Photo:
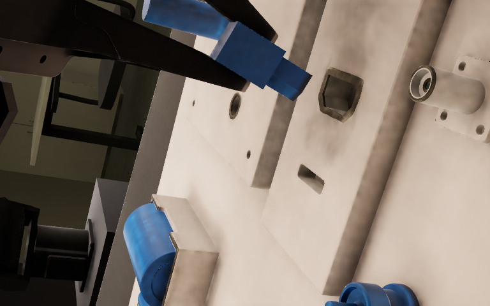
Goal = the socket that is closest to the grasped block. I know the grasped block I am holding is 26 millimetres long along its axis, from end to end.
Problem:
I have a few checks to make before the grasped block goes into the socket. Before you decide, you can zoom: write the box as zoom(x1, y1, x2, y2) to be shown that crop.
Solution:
zoom(190, 0, 380, 190)
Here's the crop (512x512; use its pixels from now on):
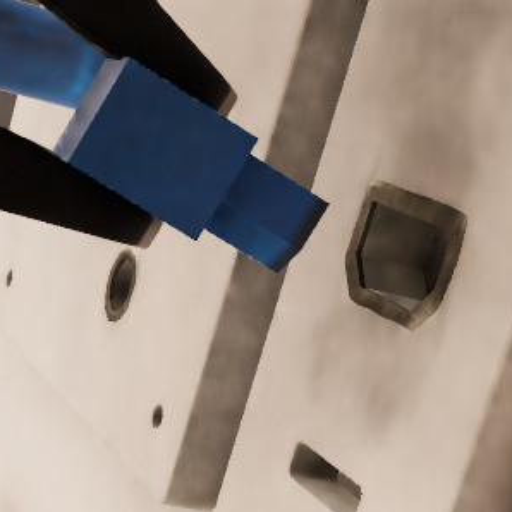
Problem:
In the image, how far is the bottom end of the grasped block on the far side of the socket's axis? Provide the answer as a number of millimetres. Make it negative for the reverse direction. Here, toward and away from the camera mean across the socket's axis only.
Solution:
-0.4
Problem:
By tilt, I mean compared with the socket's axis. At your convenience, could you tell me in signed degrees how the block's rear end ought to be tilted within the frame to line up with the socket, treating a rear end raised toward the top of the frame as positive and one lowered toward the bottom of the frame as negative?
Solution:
-17.5°
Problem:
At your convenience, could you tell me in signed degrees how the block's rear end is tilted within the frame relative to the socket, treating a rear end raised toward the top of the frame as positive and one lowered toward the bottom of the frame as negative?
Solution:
+17.5°
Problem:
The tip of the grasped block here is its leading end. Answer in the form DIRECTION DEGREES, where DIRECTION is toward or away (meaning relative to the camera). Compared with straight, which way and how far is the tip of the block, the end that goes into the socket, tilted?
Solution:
toward 11.7
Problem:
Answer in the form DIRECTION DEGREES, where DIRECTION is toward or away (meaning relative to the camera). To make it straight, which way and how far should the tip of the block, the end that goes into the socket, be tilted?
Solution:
away 11.7
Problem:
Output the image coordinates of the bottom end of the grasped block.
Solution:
[287, 231]
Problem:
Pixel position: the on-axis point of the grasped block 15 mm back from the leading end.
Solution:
[172, 159]
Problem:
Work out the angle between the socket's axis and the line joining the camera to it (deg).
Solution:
58.6
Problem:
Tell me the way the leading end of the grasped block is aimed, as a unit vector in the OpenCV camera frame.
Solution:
[0.84, 0.48, 0.23]
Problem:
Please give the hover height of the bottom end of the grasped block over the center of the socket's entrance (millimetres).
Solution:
14.5
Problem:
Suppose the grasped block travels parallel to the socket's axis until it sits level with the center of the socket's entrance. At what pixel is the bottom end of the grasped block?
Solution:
[398, 259]
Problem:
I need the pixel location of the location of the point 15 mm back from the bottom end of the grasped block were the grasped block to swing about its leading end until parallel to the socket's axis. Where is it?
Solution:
[163, 201]
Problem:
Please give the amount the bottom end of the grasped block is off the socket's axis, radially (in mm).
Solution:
0.4
